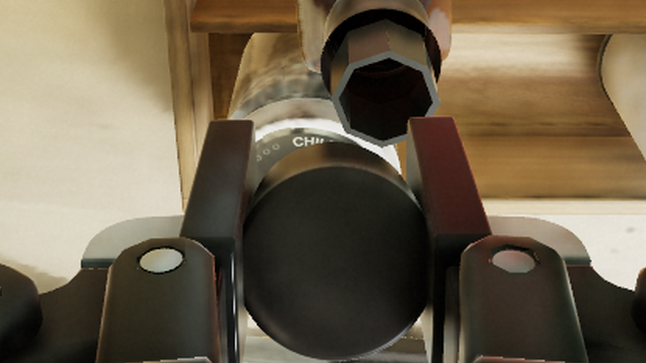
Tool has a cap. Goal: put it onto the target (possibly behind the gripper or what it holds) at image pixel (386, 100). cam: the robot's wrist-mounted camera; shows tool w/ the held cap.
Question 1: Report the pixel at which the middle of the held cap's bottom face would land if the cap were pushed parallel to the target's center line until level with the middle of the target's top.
[332, 90]
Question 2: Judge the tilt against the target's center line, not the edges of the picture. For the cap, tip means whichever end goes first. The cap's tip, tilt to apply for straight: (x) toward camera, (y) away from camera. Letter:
x
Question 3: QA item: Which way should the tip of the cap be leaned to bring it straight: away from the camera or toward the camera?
The tip should be leaned 19.2° toward the camera.
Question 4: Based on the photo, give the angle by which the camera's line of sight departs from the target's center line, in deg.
27.9
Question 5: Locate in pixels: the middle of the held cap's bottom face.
[333, 224]
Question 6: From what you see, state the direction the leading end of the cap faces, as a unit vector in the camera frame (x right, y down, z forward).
[0.01, -0.16, 0.99]
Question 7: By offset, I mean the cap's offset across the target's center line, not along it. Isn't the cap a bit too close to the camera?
Yes
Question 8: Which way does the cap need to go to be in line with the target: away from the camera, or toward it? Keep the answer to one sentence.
It needs to go away from the camera.
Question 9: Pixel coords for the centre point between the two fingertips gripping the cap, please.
[332, 174]
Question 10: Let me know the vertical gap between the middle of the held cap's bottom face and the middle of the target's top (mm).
45.2
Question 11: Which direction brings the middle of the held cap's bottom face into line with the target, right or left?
Right
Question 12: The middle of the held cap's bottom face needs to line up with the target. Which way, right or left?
Right
